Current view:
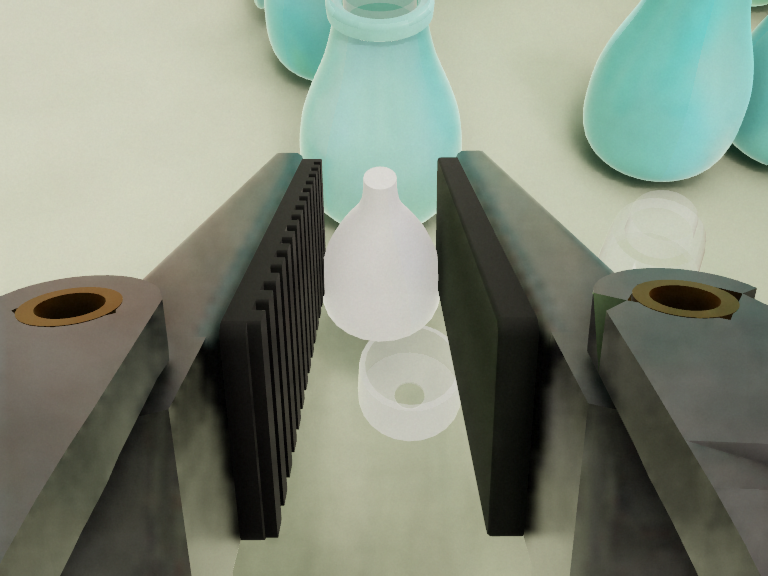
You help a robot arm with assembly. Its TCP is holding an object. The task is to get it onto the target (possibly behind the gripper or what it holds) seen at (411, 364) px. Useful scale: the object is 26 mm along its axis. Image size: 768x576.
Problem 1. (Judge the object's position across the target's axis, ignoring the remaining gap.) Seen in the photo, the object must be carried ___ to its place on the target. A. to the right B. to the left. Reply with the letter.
A
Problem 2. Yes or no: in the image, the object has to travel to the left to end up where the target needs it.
No
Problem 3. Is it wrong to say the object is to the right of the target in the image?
Yes
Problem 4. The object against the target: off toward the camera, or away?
away
